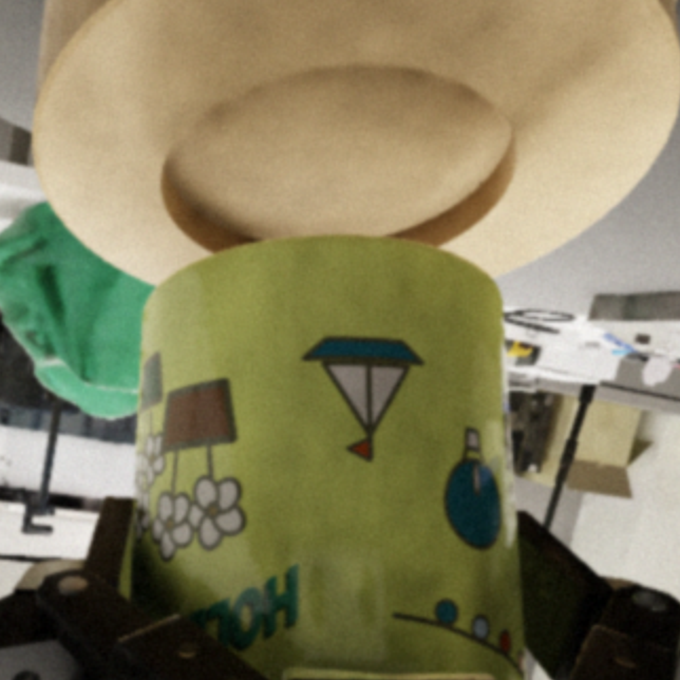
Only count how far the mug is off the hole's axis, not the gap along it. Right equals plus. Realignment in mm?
4.1 mm
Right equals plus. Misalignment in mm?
-4.1 mm
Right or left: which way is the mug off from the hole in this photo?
It's off to the left.
